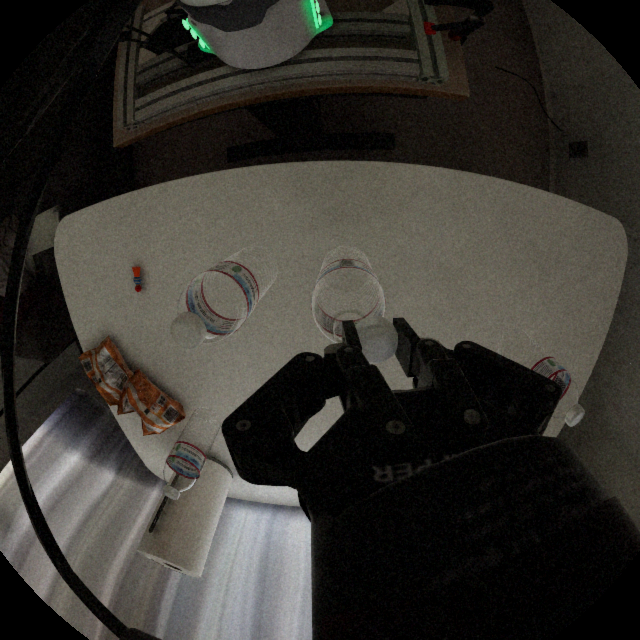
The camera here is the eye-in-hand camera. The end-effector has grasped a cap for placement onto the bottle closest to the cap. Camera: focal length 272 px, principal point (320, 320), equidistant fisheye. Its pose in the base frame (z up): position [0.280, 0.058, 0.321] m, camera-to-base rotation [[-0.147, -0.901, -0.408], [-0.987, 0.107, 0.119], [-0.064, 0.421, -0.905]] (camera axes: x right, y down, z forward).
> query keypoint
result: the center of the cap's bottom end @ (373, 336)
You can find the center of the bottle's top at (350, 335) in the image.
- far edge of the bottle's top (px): (352, 349)
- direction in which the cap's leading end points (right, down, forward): [-0.02, -0.41, 0.91]
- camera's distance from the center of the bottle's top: 18.0 cm
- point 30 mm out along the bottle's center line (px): (352, 360)
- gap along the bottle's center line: 9.4 mm
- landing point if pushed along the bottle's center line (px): (372, 329)
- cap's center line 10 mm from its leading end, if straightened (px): (375, 344)
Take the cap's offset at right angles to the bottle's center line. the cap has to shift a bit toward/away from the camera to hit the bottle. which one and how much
away, 1.7 mm
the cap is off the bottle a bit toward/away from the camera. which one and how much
toward, 1.7 mm
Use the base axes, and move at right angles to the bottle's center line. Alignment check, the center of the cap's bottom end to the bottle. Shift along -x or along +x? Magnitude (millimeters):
-x, 2.6 mm
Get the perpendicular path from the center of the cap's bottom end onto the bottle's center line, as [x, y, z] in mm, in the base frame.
[-2.6, 14.6, 0.0]
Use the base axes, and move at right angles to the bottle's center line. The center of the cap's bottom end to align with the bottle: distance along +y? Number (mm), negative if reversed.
14.6
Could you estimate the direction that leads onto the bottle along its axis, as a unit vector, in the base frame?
[0.00, 0.00, -1.00]
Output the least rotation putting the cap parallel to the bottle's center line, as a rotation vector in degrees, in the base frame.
[-5, 0, 0]
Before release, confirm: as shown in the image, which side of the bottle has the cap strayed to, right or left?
Right
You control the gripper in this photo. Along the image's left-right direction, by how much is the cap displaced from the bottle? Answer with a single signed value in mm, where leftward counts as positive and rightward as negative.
-14.7 mm
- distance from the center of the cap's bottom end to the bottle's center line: 14.8 mm
